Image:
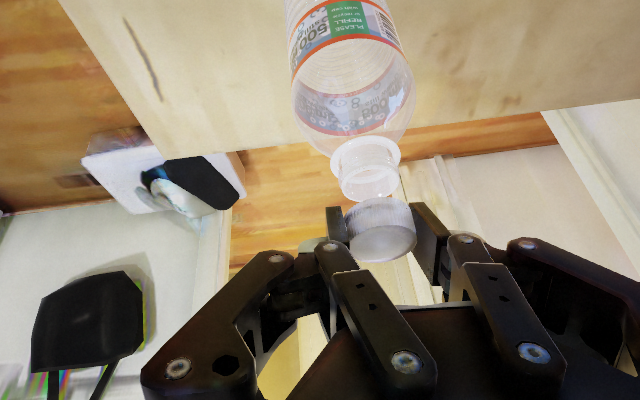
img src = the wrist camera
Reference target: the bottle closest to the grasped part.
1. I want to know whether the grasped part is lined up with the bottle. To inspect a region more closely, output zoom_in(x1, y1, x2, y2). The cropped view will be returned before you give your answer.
zoom_in(320, 140, 450, 270)
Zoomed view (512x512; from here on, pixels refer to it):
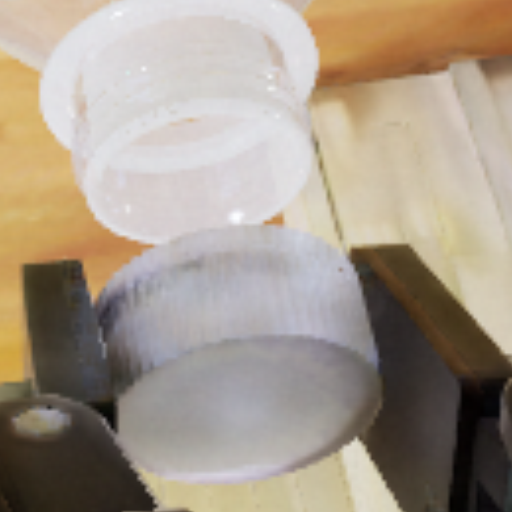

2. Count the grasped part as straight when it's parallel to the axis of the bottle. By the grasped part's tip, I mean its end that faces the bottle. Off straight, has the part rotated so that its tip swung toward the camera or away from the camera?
Away from the camera

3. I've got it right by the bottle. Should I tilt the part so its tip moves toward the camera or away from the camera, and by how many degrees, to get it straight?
Tip toward the camera, 5°

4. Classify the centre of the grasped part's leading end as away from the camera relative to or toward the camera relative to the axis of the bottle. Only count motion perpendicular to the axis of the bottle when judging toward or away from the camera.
Away

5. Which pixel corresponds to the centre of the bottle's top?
[198, 181]

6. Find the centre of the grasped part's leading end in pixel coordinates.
[223, 307]

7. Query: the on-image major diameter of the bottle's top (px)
229 px

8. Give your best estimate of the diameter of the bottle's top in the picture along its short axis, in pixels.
132 px

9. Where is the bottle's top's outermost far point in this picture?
[211, 243]

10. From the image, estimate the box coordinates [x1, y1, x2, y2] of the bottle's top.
[84, 108, 312, 246]

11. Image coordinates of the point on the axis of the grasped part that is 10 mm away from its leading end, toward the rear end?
[238, 381]

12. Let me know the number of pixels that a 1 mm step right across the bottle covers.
9.2

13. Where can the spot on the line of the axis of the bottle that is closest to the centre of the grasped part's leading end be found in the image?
[212, 250]

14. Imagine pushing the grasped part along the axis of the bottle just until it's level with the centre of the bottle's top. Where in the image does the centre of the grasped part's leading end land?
[209, 240]

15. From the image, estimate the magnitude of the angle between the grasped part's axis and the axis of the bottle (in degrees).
5 degrees
